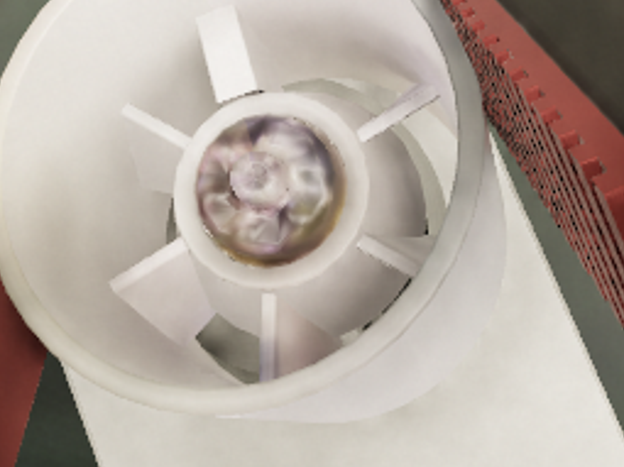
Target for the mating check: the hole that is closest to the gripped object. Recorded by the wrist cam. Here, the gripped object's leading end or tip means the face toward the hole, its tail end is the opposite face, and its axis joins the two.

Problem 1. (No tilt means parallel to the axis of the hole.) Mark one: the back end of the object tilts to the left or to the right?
left
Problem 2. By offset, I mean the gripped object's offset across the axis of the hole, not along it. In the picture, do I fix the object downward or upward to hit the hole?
Fix it downward in the picture.
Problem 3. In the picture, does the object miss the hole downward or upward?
It misses upward in the picture.
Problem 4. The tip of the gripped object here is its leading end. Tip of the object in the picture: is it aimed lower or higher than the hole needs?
lower
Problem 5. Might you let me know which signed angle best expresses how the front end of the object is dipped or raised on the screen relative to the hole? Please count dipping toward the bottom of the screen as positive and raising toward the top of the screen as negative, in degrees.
+12°
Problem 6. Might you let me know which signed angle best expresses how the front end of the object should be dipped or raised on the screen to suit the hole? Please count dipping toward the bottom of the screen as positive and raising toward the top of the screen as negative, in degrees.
-12°
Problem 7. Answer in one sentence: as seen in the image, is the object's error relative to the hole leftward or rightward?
Its error is rightward.
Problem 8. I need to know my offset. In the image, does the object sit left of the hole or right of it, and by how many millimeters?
Right of it, 5 mm
